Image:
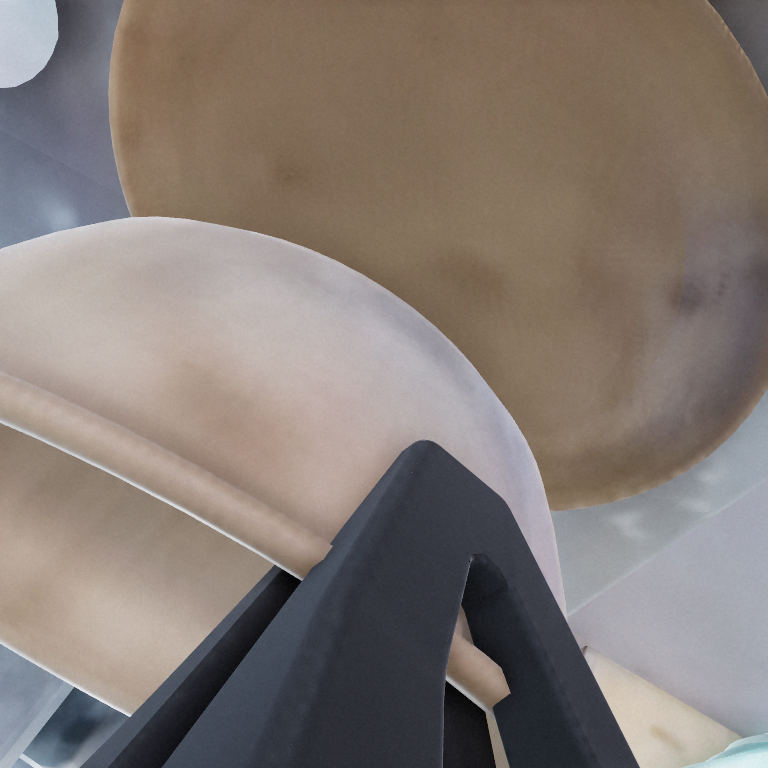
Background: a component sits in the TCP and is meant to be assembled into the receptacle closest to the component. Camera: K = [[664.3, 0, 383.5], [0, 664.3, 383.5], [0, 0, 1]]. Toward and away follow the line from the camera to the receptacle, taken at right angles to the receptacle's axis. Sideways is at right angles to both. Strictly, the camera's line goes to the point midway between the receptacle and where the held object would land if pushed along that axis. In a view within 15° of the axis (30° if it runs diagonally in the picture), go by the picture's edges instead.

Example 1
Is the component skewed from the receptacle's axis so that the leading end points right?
No
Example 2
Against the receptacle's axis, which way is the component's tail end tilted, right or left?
Right
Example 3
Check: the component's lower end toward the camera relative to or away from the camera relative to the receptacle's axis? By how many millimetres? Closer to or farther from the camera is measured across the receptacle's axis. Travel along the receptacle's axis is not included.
34.6 mm away
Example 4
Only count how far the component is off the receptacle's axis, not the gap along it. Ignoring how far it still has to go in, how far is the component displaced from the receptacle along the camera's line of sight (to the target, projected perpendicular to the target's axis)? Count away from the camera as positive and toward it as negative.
+34.6 mm
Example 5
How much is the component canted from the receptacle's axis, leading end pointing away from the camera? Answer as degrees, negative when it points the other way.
-1
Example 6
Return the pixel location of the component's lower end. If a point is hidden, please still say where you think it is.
(295, 418)
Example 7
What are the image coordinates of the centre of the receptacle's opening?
(398, 275)
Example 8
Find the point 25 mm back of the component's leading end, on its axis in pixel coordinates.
(238, 512)
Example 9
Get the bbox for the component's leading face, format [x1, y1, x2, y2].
[91, 219, 523, 549]
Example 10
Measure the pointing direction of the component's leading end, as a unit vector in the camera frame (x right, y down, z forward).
[0.37, -0.71, 0.61]
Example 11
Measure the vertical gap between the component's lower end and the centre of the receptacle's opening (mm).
19.1
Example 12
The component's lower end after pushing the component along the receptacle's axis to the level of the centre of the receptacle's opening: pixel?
(337, 364)
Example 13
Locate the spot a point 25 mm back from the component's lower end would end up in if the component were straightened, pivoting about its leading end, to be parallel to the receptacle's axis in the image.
(228, 505)
